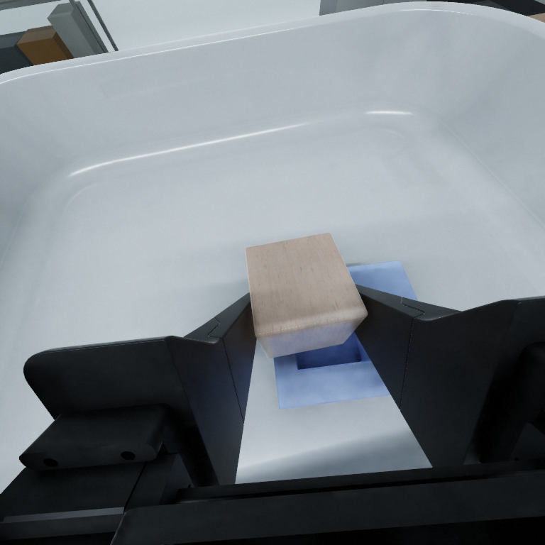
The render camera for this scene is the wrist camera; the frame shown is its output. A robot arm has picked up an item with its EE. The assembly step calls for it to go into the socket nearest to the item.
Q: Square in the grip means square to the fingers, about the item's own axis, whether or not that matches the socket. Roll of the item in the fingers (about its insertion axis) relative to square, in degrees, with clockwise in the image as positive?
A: -5°
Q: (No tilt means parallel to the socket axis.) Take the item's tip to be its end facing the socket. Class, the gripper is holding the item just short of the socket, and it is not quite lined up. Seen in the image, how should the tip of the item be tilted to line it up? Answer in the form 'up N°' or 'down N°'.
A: up 9°
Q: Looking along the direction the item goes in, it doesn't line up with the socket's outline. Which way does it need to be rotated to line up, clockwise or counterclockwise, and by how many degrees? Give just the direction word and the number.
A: clockwise 4
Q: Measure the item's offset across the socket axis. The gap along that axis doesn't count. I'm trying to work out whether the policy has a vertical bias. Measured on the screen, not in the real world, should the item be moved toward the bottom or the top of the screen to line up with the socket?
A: Bottom
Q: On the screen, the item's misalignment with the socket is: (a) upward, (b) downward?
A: (a) upward
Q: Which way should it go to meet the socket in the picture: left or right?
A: Right
